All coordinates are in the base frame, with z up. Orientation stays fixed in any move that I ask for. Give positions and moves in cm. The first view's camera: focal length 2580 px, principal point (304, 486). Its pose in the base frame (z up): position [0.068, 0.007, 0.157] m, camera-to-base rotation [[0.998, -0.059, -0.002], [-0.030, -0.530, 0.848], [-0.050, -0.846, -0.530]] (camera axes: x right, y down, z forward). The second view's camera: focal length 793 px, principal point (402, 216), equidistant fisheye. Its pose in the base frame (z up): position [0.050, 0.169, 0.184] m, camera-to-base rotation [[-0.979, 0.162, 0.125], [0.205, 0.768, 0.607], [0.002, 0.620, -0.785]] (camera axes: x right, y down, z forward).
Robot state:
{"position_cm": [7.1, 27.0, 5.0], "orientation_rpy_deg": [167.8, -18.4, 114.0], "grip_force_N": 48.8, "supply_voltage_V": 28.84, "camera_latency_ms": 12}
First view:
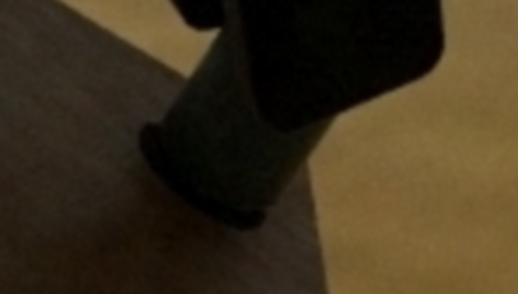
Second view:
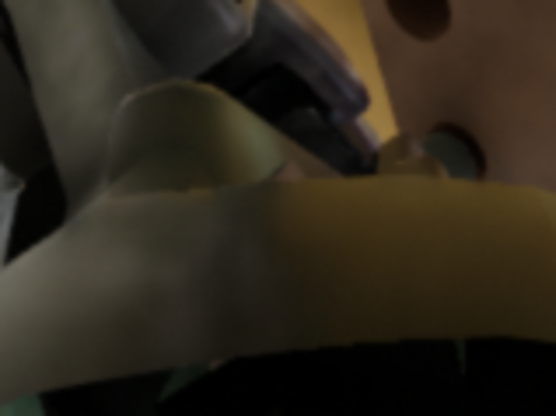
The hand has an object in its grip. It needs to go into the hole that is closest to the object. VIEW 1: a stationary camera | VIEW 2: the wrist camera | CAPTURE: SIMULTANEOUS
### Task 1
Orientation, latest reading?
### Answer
[167.8, -18.4, 114.0]
